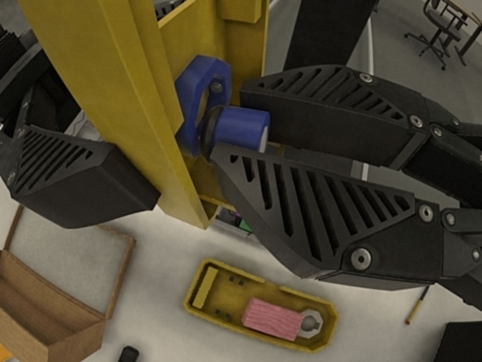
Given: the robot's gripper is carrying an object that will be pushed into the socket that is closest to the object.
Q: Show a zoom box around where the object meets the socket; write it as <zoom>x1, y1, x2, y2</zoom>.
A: <zoom>140, 50, 350, 260</zoom>
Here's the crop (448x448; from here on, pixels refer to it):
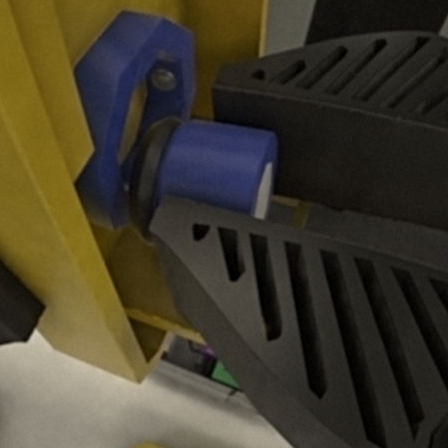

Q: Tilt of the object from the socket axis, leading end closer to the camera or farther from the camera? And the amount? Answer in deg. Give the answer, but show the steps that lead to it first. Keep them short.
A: If it were straight, the object would be seen about 71° from end-on
It's seen about 70° from end-on
Its back end leans 71 - 70 = 1° closer to the camera, so its leading end points farther from the camera
=> farther, 1°

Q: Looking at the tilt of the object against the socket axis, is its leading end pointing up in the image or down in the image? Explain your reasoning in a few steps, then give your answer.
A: Leading end at (150, 178)
10 mm back along its center line: (206, 189)
If it were straight, that would be at (205, 195)
The difference has a component of 6.2 px up in the image
At about 6.05 px/mm, that's 6.2 / 6.05 = 1.0 mm
Its back end leans asin(1.0 / 10) = 6° that way, so its leading end points down in the image
=> down
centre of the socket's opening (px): (154, 126)
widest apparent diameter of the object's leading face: 123 px
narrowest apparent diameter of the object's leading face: 43 px
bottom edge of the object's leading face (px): (140, 239)
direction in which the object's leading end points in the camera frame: [-0.96, -0.22, 0.19]
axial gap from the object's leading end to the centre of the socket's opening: 2.5 mm
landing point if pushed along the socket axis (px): (137, 175)
